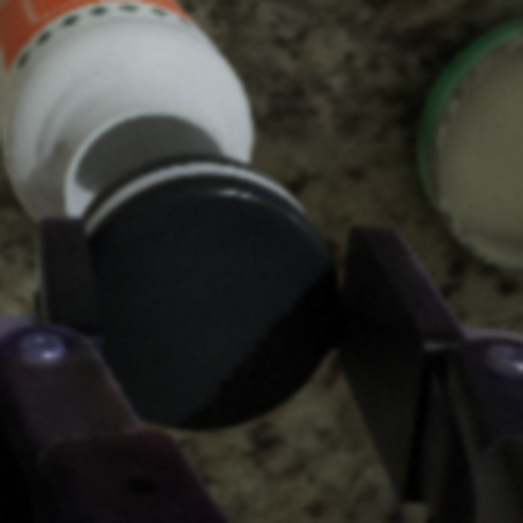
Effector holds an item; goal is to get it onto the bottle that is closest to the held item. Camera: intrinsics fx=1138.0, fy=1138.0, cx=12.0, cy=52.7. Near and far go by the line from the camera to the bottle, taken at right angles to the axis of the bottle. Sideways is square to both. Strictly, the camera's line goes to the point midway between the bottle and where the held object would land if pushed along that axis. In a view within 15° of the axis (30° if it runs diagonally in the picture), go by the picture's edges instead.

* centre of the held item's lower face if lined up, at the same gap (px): [186, 263]
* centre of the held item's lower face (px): [189, 273]
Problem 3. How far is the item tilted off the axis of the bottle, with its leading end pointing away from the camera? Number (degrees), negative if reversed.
3.9
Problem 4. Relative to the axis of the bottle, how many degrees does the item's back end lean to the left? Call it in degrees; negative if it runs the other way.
0.7
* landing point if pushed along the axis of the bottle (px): [154, 199]
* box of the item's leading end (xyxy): [62, 152, 316, 388]
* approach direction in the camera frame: [-0.07, -0.28, 0.96]
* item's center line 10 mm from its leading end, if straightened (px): [204, 305]
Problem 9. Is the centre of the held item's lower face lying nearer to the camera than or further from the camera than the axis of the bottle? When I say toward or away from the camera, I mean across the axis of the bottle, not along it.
further
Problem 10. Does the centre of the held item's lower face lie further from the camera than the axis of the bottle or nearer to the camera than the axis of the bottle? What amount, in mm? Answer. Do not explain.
1.9 mm further
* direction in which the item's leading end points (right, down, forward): [-0.03, -0.23, 0.97]
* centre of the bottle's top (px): [151, 190]
